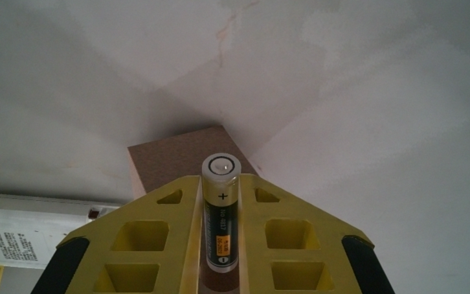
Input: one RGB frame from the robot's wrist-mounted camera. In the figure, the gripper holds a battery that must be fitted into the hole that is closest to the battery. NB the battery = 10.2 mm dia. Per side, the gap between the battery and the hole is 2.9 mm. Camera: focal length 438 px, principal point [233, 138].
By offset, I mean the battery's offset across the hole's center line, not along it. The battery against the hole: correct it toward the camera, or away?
away
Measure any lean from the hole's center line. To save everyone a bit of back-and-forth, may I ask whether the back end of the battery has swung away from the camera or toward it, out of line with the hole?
Toward
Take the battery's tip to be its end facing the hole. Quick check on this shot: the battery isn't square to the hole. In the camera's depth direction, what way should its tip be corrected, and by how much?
Toward the camera, 4°
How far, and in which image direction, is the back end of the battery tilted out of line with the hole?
2° to the left
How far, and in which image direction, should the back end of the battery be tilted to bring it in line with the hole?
2° to the right
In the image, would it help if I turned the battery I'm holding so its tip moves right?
No
